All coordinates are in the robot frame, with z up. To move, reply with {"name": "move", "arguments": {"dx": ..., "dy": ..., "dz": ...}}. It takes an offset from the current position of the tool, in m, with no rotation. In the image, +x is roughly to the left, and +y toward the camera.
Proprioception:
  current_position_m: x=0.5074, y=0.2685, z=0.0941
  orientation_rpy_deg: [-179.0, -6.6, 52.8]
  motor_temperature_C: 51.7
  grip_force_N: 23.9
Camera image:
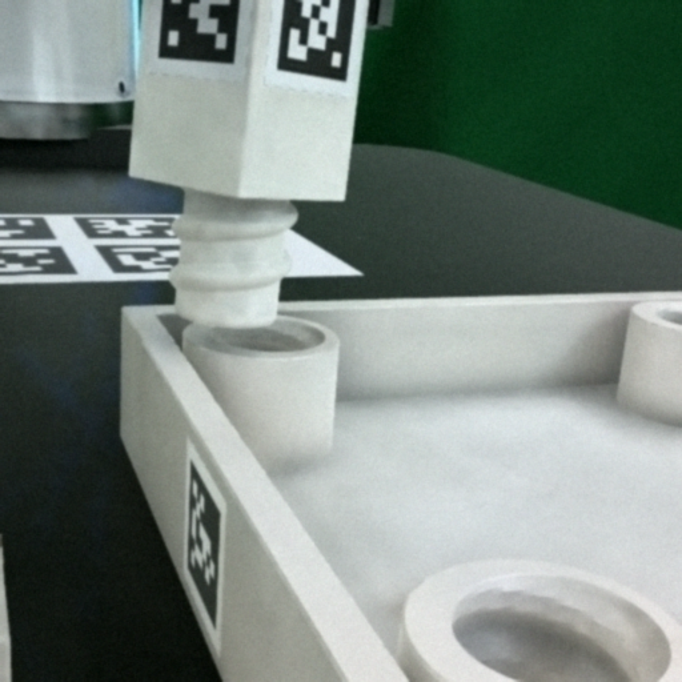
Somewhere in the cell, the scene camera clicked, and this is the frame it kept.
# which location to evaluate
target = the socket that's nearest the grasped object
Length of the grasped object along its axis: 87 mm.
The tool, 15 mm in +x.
{"name": "move", "arguments": {"dx": 0.0150, "dy": 0.0000, "dz": 0.0000}}
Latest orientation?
[-179.0, -6.6, 52.8]
